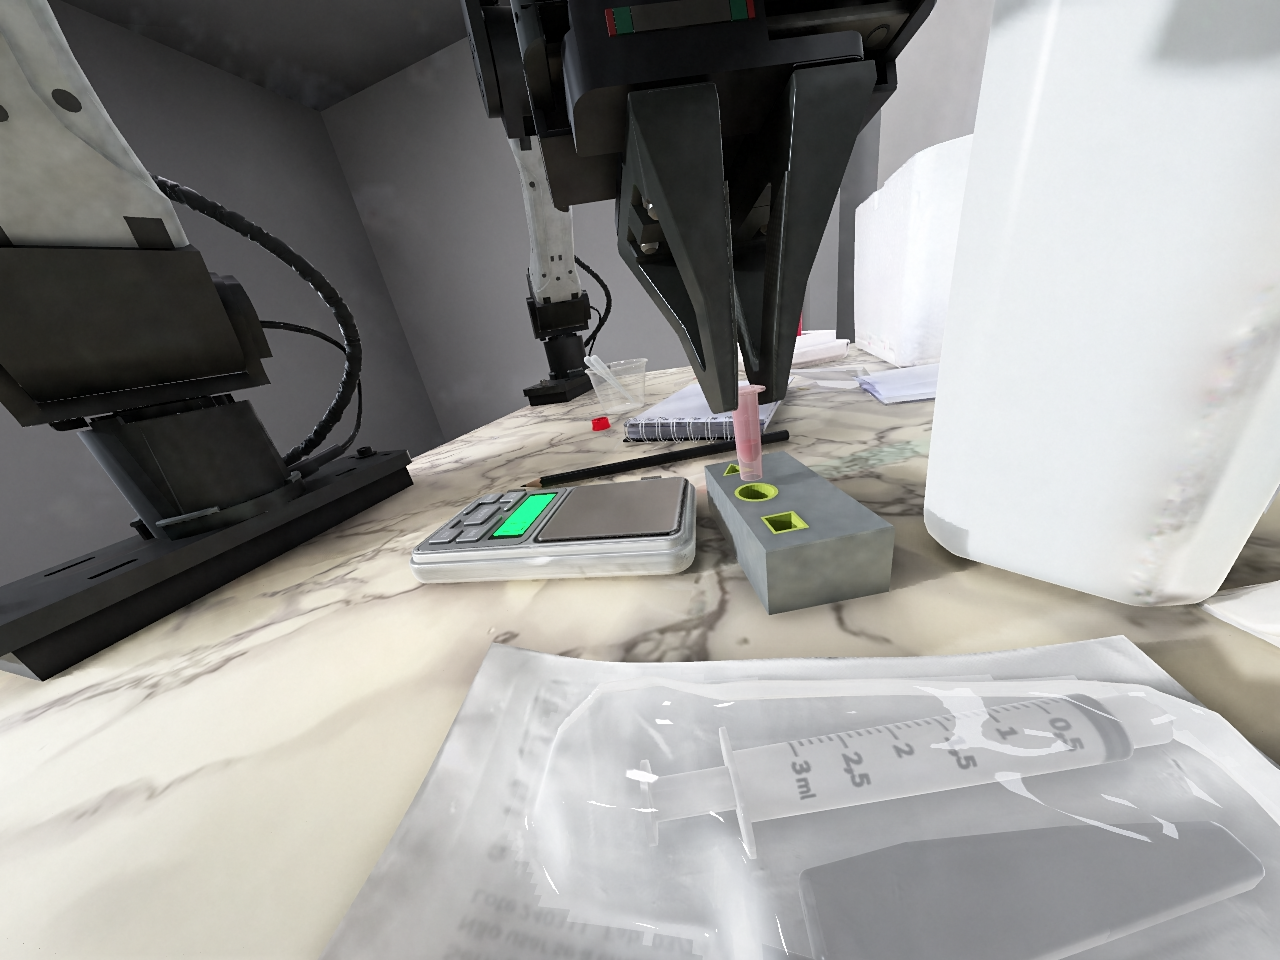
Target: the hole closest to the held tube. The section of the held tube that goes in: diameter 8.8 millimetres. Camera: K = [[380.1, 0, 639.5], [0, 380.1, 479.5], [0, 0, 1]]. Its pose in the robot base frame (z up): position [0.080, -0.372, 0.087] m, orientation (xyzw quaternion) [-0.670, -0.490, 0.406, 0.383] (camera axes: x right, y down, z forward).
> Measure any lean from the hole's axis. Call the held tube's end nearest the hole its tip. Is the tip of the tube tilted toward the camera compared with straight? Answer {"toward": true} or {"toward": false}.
{"toward": true}
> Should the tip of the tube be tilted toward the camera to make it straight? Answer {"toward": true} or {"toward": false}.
{"toward": false}
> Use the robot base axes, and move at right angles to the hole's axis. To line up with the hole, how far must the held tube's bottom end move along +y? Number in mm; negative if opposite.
0
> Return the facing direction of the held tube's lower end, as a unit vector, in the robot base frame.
[0.07, 0.00, -1.00]
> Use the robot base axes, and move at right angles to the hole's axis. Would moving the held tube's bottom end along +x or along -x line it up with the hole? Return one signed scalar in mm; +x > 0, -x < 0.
3
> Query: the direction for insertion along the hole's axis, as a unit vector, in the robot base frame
[0.00, 0.00, -1.00]
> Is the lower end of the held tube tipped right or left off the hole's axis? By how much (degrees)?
right, 2 degrees
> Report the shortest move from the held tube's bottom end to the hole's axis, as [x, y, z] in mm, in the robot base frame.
[3.3, -0.2, 0.0]
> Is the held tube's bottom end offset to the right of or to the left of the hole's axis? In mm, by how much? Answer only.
left, 1 mm
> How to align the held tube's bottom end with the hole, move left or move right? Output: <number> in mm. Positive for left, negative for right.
-1
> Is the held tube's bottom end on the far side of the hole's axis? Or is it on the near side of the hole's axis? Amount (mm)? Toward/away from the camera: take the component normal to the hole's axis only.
far side, 3 mm
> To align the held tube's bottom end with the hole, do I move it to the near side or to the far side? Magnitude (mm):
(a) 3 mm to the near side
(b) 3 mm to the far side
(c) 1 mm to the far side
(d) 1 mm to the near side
a
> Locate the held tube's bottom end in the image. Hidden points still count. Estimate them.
x=751, y=477
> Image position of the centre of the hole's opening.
x=756, y=491
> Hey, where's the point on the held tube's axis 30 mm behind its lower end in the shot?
x=743, y=396
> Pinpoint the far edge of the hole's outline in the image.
x=755, y=484
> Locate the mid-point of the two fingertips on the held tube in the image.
x=748, y=406
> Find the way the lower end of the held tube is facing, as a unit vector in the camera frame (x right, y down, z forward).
[0.18, 0.93, 0.31]
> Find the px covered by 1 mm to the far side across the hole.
1.2
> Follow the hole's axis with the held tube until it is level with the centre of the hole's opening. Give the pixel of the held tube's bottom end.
x=752, y=488
